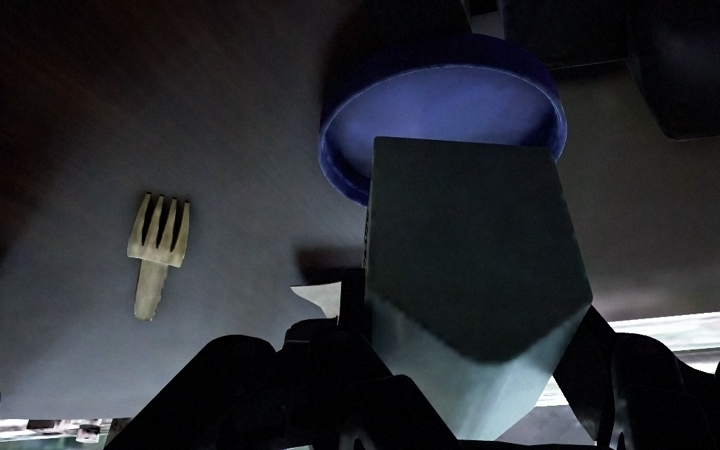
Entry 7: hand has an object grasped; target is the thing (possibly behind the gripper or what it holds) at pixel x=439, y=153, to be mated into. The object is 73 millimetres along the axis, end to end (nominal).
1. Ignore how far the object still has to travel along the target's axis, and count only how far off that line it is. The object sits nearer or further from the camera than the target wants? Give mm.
Nearer, 23.7 mm.
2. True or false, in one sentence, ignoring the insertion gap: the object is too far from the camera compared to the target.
False, it is not too far from the camera.
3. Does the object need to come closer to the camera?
No.
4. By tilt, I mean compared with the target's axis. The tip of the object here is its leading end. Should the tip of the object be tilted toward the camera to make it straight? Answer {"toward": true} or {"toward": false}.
{"toward": true}
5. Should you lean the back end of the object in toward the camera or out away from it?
away
